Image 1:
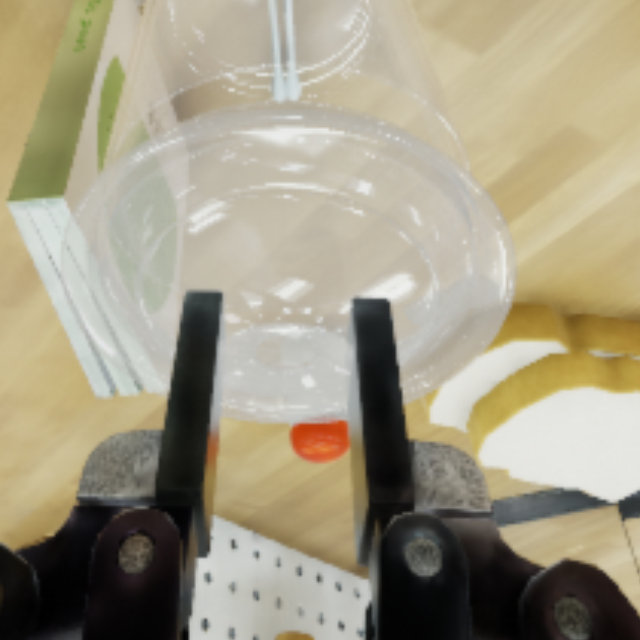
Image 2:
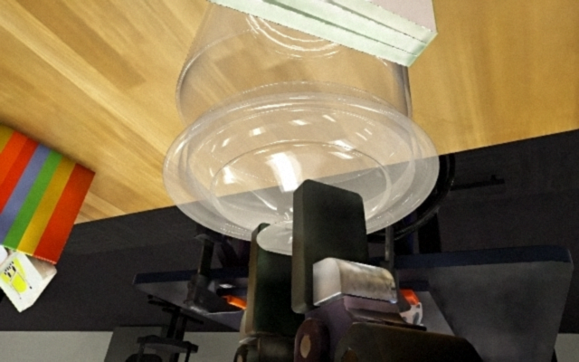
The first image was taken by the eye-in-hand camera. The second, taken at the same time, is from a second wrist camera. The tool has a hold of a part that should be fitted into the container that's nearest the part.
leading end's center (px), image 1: [288, 252]
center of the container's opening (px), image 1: [287, 206]
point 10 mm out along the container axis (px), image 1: [289, 240]
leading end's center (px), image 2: [299, 164]
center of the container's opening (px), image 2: [291, 125]
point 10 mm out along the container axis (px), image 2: [288, 146]
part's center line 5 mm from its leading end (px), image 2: [299, 176]
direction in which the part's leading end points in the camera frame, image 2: [-0.01, -0.84, 0.54]
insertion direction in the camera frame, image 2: [0.10, -0.85, 0.52]
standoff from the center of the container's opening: 17.0 mm
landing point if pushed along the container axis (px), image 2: [303, 128]
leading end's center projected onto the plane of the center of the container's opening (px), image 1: [284, 193]
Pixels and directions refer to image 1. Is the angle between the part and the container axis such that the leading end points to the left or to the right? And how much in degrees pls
3.4° right
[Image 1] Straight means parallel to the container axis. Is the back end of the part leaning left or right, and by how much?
Left, 3.4°
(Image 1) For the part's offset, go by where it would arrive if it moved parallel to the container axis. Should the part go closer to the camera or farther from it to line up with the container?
Farther
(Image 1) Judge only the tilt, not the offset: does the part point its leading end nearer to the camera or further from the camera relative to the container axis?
further
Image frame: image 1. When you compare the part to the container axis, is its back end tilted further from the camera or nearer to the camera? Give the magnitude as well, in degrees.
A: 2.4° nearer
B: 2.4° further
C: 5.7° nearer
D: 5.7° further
C
